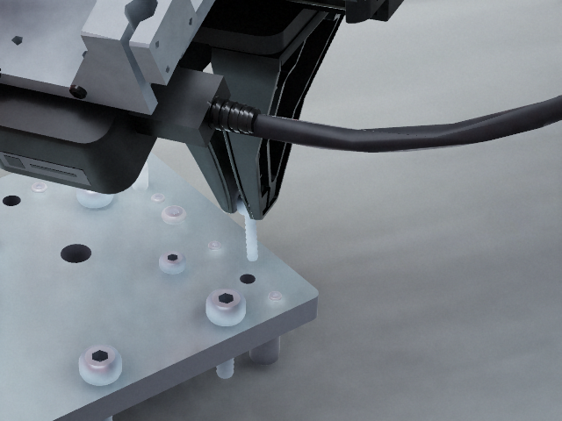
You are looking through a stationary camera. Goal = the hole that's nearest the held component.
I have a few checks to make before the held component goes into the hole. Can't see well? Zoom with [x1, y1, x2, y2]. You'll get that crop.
[190, 190, 300, 300]
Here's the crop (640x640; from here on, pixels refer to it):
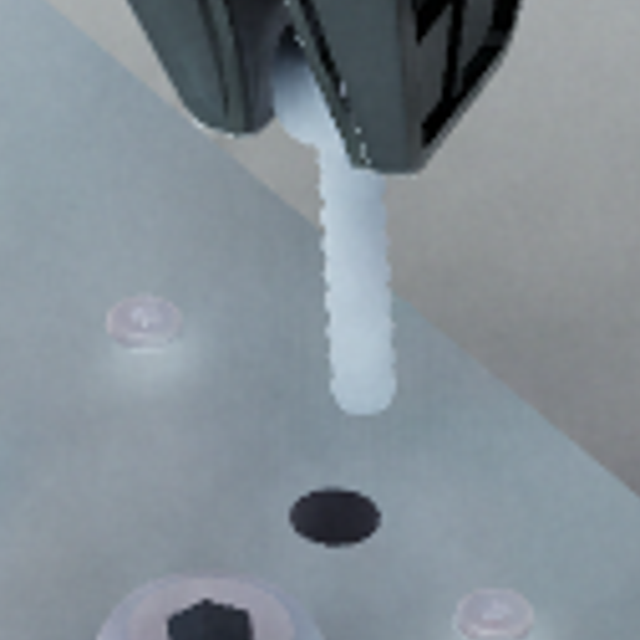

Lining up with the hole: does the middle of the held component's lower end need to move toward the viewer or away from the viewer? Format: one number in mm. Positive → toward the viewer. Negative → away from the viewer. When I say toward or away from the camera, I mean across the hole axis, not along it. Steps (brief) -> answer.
Leading end at (364, 398), hole at (335, 517)
Gap along the axis ≈ 2.4 mm
Pushed straight in, it lands at (363, 431)
Its miss has a component of 86.5 px away from the viewer
Scale that way ≈ 11.48 px/mm
Offset = 86.5 / 11.48 = 7.5 mm
=> +7.5

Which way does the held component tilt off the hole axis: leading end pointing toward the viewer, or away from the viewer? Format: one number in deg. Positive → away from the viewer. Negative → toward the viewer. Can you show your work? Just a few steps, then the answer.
Leading end at (364, 398)
10 mm back along its center line: (356, 250)
If it were straight, that would be at (368, 253)
The difference has a component of 3.1 px away from the viewer
At about 11.22 px/mm, that's 3.1 / 11.22 = 0.3 mm
Its rear end leans asin(0.3 / 10) = 2° that way, so its leading end points toward the viewer
=> -2
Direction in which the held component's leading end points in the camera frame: [0.03, 0.82, 0.57]
